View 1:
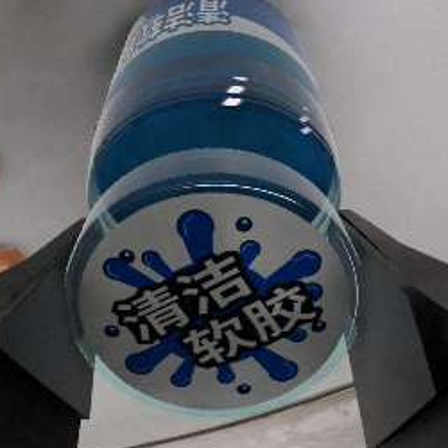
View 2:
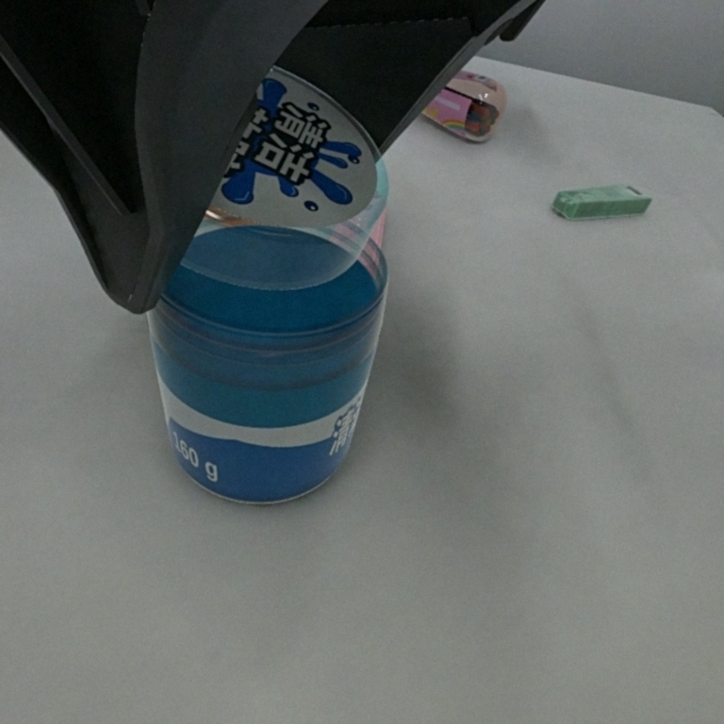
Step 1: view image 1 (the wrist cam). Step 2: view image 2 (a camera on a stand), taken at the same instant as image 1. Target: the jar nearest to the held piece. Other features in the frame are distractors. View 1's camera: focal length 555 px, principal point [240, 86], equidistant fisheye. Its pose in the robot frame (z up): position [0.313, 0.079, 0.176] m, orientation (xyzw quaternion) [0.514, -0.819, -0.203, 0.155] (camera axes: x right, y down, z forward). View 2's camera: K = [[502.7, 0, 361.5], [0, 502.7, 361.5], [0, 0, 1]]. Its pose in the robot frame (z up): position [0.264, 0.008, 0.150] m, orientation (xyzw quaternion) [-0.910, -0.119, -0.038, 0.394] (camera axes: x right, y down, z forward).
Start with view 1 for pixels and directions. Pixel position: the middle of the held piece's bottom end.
[213, 277]

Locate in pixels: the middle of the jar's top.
[214, 208]

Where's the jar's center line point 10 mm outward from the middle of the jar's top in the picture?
[215, 237]

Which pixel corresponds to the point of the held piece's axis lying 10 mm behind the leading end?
[214, 301]

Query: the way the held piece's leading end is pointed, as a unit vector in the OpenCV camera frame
[-0.05, -0.21, 0.98]

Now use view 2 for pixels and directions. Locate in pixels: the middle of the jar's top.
[272, 253]

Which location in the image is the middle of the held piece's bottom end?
[247, 188]

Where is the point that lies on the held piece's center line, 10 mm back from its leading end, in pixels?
[256, 155]

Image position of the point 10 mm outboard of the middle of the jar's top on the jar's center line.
[273, 218]

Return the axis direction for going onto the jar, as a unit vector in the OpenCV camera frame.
[-0.16, 0.71, 0.69]

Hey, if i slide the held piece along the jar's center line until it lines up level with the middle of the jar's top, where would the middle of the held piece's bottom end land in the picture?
[247, 236]

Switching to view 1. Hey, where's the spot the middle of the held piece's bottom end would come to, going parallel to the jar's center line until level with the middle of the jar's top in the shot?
[213, 237]

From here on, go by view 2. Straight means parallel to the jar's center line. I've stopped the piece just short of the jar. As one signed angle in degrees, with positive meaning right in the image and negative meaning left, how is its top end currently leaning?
12°

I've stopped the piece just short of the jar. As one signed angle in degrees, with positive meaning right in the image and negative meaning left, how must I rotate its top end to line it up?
-12°

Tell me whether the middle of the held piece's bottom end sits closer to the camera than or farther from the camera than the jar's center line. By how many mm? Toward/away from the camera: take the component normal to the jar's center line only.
7.2 mm farther

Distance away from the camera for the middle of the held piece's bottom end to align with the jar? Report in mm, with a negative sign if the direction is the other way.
-7.2

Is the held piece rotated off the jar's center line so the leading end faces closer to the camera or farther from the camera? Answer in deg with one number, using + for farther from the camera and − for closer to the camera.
12
